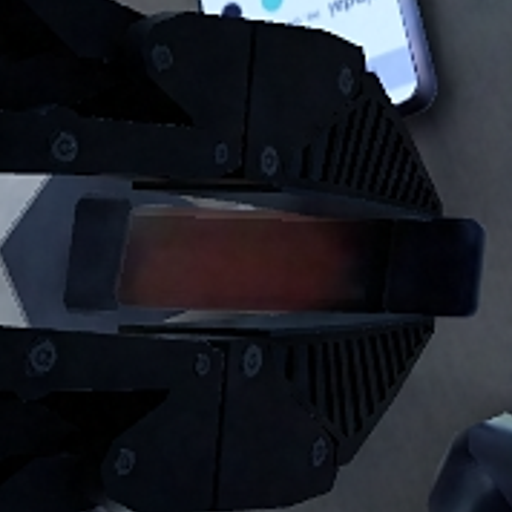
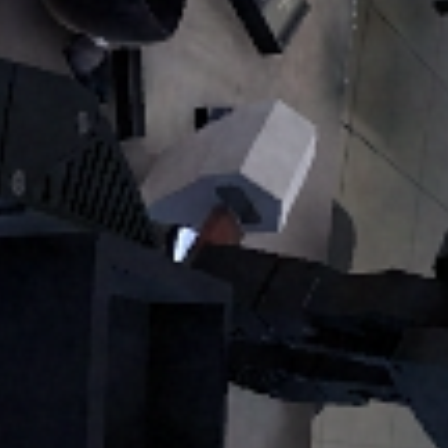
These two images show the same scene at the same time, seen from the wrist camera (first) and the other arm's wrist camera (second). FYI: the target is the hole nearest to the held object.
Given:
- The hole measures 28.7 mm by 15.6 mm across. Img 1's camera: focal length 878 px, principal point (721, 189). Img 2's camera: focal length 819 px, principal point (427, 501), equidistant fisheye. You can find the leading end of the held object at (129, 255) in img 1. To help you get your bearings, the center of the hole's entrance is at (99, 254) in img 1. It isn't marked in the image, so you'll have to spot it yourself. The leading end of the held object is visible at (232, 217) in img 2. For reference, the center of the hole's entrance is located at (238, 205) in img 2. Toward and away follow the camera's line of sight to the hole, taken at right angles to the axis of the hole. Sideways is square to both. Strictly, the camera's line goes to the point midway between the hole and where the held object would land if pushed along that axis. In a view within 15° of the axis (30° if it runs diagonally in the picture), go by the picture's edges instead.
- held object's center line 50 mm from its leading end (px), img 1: (342, 263)
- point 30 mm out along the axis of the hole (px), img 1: (214, 259)
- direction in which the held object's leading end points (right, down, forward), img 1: [-1.00, -0.03, 0.05]
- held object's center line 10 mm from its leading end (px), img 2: (222, 233)
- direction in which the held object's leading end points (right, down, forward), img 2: [0.35, -0.89, 0.28]
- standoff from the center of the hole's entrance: 0.008 m
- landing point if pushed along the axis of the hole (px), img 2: (238, 205)
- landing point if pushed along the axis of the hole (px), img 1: (100, 254)
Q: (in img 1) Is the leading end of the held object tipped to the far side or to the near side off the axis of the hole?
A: near side
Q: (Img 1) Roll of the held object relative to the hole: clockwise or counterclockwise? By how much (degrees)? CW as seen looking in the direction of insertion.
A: clockwise, 7°
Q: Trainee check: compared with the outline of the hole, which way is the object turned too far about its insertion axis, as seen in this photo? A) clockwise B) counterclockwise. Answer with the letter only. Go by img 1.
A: A
